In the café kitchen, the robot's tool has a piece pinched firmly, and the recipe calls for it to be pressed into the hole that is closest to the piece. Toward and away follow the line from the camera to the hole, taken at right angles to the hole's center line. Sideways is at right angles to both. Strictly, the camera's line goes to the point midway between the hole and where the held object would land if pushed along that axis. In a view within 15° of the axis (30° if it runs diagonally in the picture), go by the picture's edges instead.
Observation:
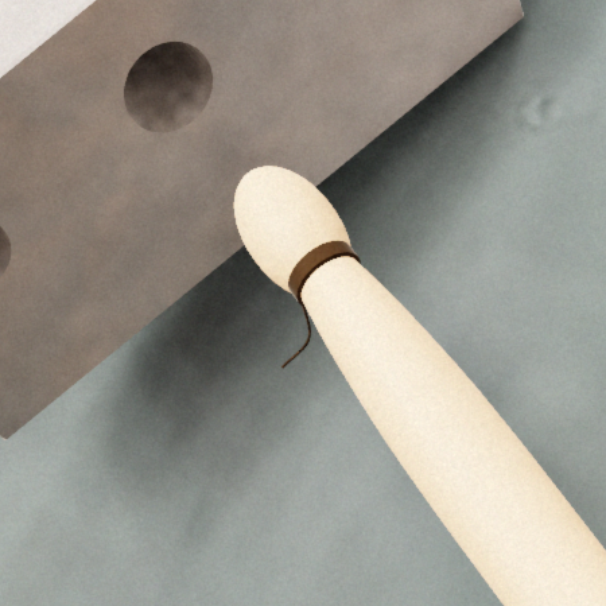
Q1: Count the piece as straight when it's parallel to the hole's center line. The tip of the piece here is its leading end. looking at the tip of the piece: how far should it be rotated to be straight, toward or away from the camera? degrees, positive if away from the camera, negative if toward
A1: +9°
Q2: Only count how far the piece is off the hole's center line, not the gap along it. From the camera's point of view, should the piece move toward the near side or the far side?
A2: Toward the near side.
